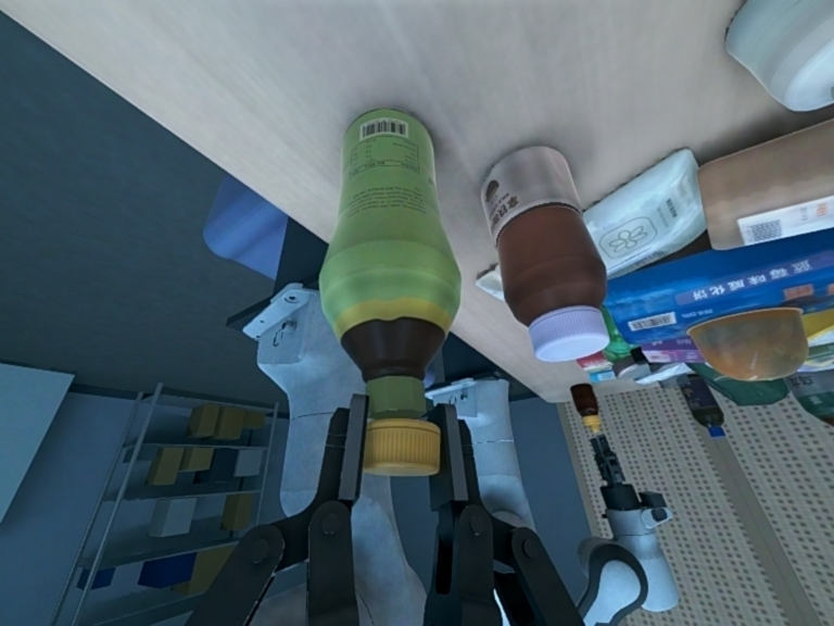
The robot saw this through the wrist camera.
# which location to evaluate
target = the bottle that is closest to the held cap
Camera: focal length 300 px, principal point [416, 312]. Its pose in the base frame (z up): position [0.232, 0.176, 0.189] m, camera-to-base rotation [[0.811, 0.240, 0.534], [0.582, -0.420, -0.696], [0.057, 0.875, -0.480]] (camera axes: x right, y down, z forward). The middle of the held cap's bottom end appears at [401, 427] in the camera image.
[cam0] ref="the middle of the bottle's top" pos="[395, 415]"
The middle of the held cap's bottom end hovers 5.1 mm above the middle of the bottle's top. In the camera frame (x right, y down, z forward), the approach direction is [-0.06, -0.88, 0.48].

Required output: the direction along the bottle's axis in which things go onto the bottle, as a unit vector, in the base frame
[0.00, 0.00, -1.00]
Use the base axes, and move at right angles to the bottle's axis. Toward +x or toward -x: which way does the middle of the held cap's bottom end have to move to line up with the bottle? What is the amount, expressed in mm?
-x, 2.1 mm
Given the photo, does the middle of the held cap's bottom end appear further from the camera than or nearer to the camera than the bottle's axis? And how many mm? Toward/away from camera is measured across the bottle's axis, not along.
Hard to tell from this view: somewhere between 5.0 mm nearer and 6.0 mm further. I'd look again from closer, or from another side.
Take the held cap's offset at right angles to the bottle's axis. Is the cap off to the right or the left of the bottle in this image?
The right
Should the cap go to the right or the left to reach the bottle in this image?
The left
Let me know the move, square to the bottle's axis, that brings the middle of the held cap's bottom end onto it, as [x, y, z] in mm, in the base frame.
[-2.1, -1.5, 0.0]
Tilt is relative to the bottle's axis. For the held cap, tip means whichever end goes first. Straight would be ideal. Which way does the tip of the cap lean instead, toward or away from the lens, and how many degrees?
Away from the lens, 5°
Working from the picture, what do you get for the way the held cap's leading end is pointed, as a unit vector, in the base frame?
[0.12, -0.03, -0.99]
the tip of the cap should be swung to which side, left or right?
left
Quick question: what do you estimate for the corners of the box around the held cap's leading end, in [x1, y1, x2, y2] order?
[363, 417, 440, 436]
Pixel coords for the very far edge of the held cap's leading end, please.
[401, 436]
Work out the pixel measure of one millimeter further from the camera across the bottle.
0.4
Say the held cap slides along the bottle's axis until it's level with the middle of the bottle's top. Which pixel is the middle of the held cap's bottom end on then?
[401, 415]
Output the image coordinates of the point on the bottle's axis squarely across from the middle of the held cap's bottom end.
[395, 428]
